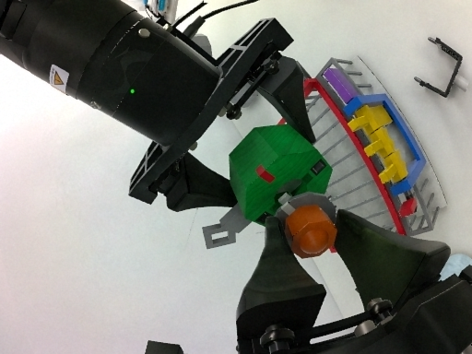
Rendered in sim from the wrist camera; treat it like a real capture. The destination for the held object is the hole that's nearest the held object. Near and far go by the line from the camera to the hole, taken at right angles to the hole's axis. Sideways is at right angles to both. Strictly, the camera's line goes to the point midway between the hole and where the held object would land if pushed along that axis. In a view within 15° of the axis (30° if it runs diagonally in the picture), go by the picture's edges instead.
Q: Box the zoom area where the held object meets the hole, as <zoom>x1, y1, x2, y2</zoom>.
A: <zoom>220, 160, 340, 280</zoom>
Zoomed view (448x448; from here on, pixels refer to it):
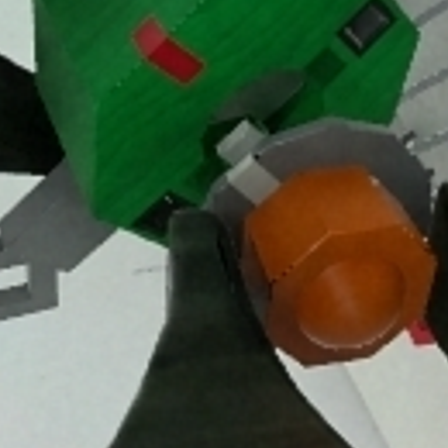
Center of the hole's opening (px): [264, 124]
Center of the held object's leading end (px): [293, 185]
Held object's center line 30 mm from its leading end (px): [348, 293]
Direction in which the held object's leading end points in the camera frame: [-0.03, -0.40, 0.92]
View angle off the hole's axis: 53°
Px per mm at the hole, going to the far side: 3.3
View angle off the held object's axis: 37°
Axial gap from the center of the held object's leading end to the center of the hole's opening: 12.4 mm
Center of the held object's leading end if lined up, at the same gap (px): [297, 169]
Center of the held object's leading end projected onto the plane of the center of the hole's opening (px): [261, 139]
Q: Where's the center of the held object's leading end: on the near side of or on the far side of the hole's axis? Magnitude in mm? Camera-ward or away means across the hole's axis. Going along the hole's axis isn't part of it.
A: Far side, 3.3 mm
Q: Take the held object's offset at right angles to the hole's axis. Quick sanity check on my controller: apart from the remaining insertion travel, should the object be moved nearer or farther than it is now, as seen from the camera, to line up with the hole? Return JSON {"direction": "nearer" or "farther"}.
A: {"direction": "nearer"}
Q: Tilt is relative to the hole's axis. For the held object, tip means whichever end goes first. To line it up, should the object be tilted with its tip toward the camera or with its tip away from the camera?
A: Tilt it 20° with its tip toward the camera.
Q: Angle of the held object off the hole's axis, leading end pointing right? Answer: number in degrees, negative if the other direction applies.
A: 4
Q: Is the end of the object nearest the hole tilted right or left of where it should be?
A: right
